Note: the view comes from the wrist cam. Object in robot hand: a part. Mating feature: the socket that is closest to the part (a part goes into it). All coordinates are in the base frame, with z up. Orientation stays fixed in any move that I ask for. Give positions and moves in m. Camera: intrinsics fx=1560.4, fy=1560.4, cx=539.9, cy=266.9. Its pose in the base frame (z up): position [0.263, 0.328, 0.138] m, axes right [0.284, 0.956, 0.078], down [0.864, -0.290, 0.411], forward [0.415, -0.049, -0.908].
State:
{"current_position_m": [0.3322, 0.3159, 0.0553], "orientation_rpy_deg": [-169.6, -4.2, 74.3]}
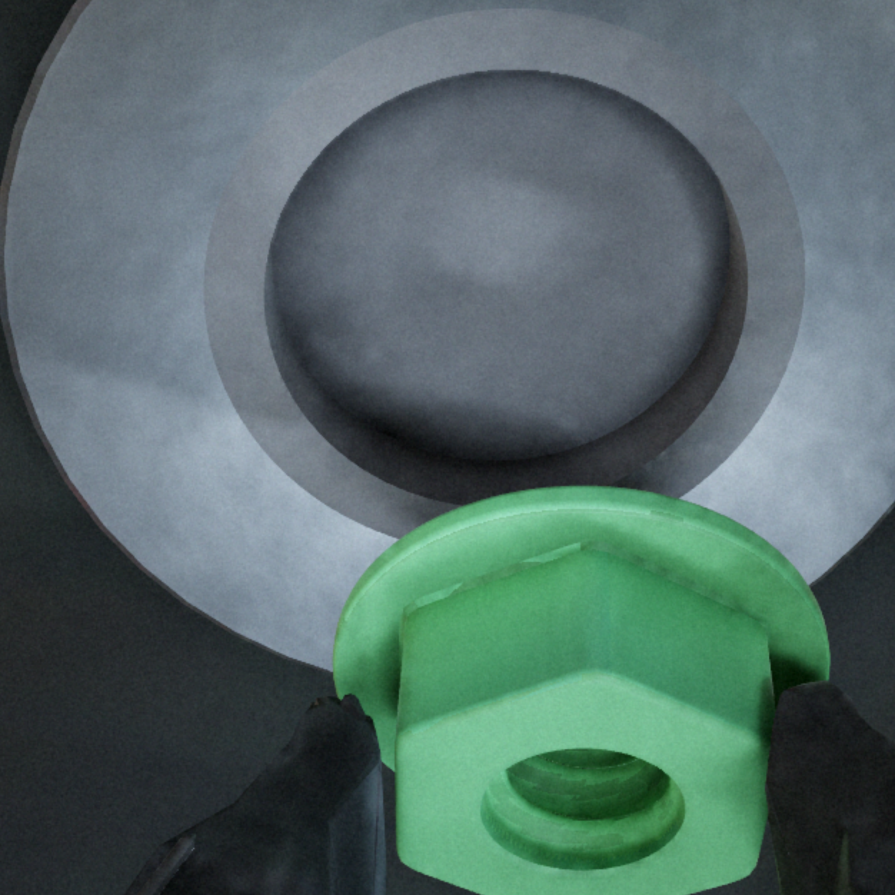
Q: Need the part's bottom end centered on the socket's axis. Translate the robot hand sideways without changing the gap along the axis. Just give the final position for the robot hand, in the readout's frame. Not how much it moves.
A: [0.3148, 0.3173, 0.0553]
